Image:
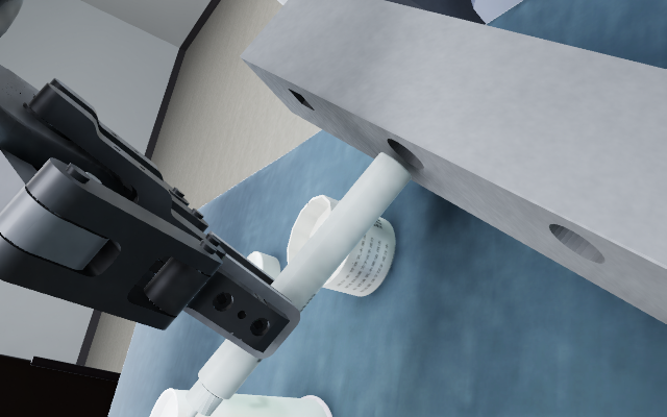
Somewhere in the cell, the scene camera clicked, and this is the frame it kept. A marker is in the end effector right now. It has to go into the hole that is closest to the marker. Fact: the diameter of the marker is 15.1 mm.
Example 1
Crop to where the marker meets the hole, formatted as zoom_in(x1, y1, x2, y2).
zoom_in(280, 110, 450, 280)
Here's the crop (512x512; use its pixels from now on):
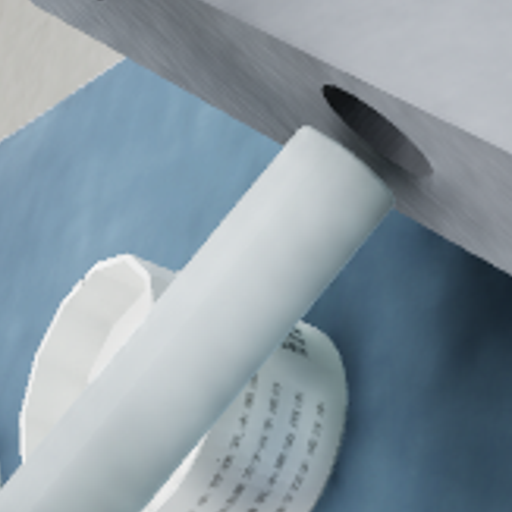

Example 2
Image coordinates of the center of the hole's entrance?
(377, 131)

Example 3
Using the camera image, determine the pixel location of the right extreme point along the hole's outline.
(432, 176)

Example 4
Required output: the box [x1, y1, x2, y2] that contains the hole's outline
[321, 84, 433, 177]

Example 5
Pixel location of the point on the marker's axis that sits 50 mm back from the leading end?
(92, 475)

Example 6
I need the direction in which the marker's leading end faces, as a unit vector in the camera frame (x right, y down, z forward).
[0.64, -0.77, 0.04]

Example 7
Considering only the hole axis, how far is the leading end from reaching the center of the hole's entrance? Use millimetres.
2.9 mm

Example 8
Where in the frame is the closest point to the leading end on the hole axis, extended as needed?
(361, 150)

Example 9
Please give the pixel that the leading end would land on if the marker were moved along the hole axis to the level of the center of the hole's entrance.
(364, 145)

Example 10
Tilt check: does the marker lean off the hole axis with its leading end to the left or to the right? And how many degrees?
0°

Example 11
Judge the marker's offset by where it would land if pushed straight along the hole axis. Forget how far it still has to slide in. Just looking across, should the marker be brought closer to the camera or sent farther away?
closer

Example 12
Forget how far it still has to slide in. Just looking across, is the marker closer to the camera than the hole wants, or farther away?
farther away

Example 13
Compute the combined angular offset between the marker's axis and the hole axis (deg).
1°
